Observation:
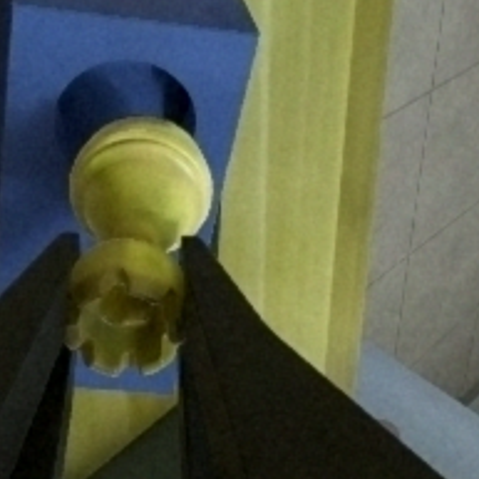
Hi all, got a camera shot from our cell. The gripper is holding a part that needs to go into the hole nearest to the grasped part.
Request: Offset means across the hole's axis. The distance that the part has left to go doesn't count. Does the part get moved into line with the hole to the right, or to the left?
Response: left
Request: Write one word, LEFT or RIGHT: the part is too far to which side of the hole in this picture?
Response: RIGHT
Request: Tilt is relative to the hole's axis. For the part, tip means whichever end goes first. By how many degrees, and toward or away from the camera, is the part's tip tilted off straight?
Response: 4.5 degrees, away from the camera.
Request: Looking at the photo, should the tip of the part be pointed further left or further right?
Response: It should be pointed further left.
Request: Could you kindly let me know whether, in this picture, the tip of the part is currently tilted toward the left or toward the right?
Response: The tip is tilted toward the right.
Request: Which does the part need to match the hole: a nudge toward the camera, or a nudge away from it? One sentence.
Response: It needs a nudge toward the camera.
